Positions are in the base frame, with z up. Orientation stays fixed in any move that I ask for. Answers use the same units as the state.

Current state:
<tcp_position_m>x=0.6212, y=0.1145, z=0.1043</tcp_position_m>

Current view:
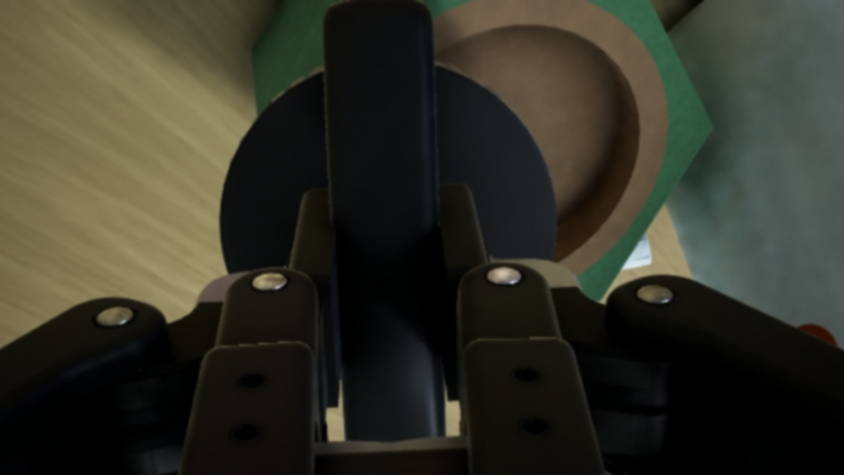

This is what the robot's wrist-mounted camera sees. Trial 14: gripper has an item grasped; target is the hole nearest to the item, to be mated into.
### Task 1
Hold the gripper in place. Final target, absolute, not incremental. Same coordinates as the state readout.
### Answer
x=0.6212, y=0.1145, z=0.1043
